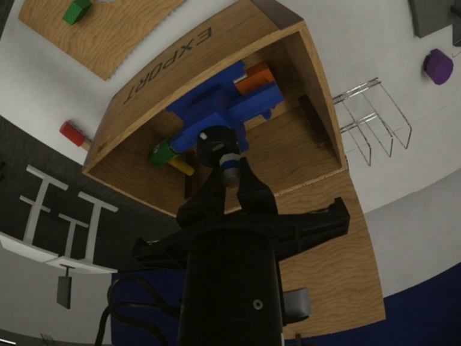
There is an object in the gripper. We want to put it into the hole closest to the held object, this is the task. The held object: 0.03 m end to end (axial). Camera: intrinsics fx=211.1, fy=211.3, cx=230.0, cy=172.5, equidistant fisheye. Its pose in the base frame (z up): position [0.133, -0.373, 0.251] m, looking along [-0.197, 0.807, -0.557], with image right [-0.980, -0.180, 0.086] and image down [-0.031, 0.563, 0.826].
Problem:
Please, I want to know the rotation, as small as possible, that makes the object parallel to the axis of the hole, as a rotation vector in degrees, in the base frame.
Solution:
[0, 0, 0]

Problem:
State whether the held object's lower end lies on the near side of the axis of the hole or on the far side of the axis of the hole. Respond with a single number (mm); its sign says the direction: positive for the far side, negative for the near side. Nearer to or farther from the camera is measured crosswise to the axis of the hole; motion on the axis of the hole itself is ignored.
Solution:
+5

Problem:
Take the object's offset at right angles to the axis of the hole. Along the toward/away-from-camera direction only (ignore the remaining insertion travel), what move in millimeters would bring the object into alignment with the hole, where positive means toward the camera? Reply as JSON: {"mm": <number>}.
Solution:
{"mm": 5}

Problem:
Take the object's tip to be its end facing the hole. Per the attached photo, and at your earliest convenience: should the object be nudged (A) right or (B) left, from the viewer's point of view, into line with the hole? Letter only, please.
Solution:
B

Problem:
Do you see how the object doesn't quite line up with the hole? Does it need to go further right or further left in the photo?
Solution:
It needs to go further left.

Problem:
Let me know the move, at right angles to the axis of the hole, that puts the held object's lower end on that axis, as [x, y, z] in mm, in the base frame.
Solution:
[13.0, -1.8, 0.0]

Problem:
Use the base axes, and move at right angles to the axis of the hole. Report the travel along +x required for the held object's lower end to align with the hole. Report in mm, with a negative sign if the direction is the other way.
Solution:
+13

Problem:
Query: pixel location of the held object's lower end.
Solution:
(230, 158)

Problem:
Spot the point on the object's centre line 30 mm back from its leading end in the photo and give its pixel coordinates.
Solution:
(233, 183)

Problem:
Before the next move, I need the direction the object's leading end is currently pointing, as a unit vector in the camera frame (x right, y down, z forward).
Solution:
[-0.09, -0.82, 0.56]

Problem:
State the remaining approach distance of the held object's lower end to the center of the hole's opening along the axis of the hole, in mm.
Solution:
1 mm

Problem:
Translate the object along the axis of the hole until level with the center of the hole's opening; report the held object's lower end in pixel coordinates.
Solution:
(230, 158)

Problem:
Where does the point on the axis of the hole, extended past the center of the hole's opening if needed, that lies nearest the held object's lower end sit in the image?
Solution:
(218, 157)
